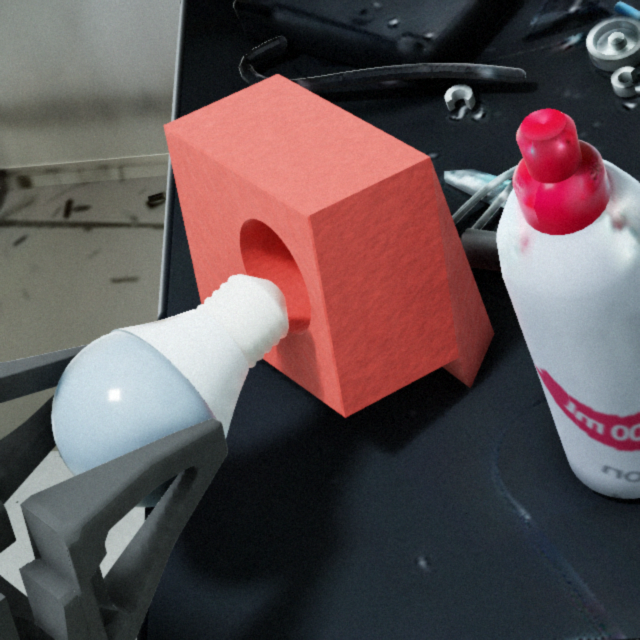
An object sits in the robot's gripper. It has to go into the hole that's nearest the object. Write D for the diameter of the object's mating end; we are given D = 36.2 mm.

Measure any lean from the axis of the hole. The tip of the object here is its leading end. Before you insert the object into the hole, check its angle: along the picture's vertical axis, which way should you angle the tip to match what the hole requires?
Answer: Down
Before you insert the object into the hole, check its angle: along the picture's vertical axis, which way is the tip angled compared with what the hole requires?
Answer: Up
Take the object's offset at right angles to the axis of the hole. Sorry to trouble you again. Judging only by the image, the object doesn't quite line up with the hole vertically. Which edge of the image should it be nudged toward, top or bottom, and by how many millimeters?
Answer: Top, 4.1 mm
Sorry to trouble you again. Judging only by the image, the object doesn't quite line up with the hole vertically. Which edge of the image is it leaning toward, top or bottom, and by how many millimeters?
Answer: Bottom, 4.1 mm
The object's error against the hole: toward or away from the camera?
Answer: Toward
